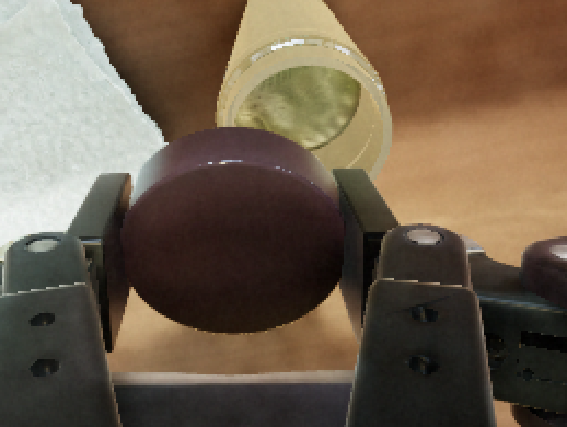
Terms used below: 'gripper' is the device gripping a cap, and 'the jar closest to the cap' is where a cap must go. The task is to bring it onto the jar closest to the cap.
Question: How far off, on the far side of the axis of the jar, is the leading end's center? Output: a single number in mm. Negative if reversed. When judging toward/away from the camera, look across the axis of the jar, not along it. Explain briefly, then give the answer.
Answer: Leading end at (232, 217), jar at (307, 138)
Gap along the axis ≈ 20.5 mm
Pushed straight on, it lands at (232, 175)
Its miss has a component of 27.8 px further from the camera
Scale that way ≈ 3.98 px/mm
Offset = 27.8 / 3.98 = 7.0 mm
So: 7.0

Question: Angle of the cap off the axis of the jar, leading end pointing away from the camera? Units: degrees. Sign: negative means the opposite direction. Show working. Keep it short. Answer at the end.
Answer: If it were straight, the cap would be seen about 28° from end-on
It's seen about 39° from end-on
Its tail end leans 39 - 28 = 11° further from the camera, so its leading end points nearer to the camera
So: -11

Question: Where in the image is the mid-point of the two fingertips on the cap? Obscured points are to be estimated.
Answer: (233, 211)

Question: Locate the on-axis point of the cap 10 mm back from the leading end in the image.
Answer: (233, 249)

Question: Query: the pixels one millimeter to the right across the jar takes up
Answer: 4.4

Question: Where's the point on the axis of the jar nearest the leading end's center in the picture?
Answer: (317, 175)

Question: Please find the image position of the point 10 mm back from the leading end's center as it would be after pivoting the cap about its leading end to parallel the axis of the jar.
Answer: (232, 241)

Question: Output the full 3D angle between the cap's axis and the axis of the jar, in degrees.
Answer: 11
